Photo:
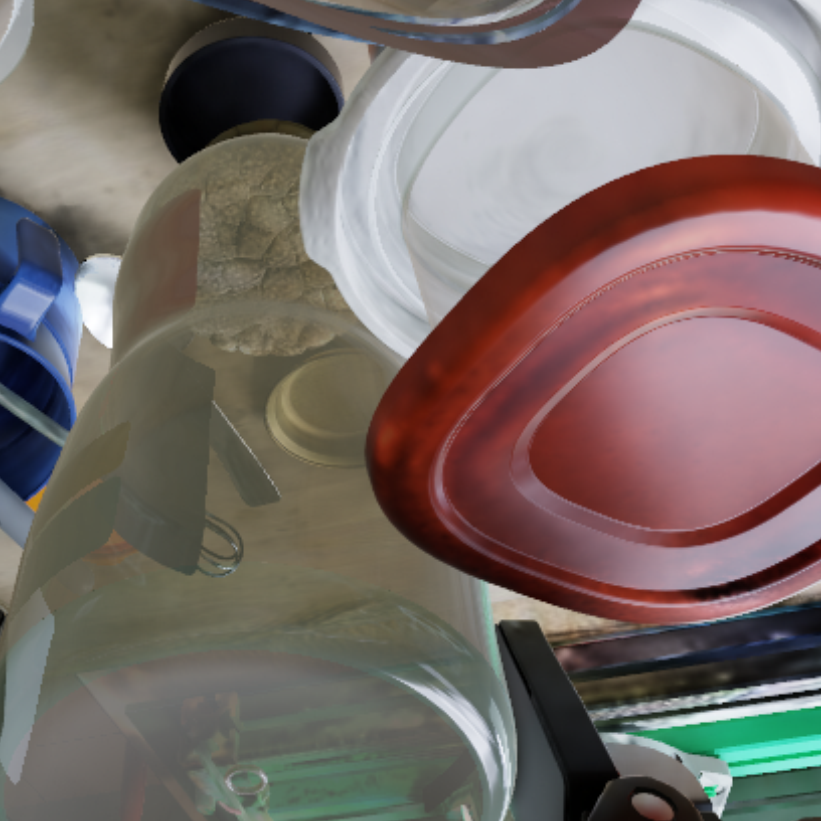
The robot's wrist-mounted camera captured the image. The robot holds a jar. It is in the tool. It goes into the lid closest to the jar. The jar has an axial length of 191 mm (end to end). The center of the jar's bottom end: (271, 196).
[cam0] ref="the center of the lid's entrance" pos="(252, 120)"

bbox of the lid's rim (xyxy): [165, 43, 338, 190]
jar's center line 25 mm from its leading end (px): (269, 233)
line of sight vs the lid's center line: 32°
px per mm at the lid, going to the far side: 2.5
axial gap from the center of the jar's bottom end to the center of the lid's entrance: 17.6 mm
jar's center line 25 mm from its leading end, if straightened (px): (269, 244)
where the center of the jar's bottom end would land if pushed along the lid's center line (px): (272, 167)

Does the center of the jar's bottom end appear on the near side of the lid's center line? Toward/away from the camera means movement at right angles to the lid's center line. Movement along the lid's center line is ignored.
no

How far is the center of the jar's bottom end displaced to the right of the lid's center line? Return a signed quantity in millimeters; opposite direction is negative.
7.5

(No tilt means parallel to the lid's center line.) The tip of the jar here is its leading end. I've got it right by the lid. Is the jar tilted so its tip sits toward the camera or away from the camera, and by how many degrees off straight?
Tip away from the camera, 9°

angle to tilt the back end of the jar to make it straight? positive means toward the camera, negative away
-9°

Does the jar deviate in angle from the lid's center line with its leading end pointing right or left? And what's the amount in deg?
0°
